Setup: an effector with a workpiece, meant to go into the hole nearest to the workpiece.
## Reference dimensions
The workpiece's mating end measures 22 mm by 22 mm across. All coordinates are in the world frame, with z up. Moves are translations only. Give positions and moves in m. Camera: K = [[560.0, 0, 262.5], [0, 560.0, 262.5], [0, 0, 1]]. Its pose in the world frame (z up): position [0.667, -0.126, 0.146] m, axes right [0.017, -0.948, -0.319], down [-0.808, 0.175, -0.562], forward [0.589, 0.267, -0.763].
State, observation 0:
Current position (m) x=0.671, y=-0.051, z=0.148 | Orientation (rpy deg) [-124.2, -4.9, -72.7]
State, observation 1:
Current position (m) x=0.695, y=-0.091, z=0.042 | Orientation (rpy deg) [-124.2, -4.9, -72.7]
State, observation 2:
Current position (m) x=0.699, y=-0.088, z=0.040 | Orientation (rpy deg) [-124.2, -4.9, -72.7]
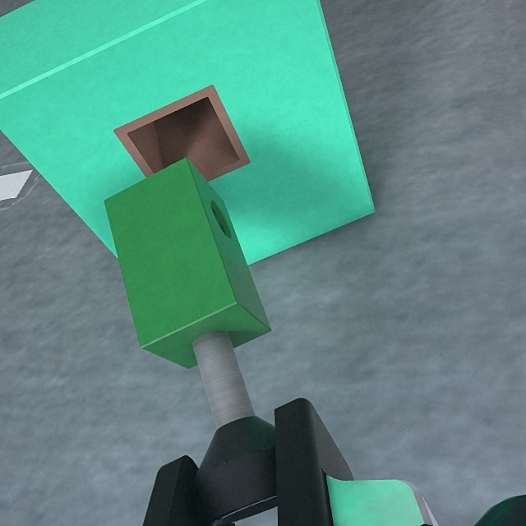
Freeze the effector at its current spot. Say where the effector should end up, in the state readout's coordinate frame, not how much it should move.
x=0.699, y=-0.088, z=0.040
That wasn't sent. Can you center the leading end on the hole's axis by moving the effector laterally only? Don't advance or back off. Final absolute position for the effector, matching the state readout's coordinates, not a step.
x=0.701, y=-0.095, z=0.038
